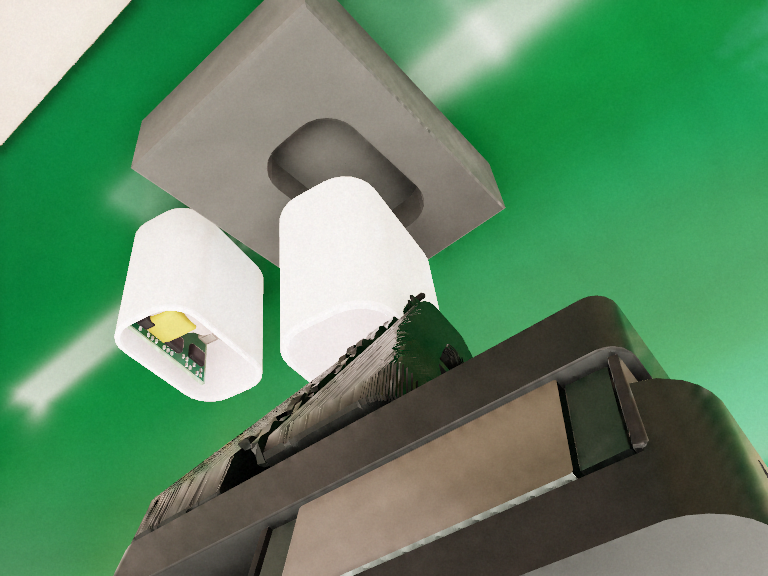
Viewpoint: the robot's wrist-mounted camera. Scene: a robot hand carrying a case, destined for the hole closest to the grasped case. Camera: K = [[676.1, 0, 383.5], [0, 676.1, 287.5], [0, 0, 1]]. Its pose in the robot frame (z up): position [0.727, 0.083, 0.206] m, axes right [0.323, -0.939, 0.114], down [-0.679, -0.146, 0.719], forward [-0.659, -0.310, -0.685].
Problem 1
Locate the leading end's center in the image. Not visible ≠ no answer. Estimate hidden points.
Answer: (357, 243)

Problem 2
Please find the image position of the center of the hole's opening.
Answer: (348, 187)

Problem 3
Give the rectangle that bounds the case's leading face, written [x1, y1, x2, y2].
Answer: [280, 175, 427, 299]

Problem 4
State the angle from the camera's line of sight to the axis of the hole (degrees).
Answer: 38°

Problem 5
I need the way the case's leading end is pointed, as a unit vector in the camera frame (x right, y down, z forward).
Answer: [-0.11, -0.72, 0.69]

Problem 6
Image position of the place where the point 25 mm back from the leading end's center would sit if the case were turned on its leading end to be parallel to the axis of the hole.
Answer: (366, 314)

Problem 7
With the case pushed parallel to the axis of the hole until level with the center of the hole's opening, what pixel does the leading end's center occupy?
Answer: (352, 205)

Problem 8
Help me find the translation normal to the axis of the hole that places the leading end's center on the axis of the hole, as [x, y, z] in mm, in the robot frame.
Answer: [5.6, 2.7, 0.0]

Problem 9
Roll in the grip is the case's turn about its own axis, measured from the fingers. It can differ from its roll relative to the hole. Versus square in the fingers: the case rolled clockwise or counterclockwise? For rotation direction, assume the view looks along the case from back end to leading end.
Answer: Clockwise

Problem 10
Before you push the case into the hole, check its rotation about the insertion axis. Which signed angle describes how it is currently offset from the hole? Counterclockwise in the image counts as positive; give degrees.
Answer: -10°

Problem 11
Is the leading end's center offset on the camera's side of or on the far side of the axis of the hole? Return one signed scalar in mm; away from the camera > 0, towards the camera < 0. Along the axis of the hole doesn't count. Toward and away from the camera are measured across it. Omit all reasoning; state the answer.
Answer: +6.2

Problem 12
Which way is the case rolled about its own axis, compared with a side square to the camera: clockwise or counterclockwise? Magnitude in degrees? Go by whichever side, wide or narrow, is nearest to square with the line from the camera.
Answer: Counterclockwise, 26°

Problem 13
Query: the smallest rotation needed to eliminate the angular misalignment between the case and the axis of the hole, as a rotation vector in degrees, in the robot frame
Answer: [0, 0, 0]

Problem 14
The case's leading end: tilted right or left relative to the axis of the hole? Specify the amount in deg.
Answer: 0°

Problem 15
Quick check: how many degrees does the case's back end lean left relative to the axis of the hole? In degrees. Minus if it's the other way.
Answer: 0

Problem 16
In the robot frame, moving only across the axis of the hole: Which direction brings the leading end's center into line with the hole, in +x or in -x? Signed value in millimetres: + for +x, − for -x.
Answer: +5.6
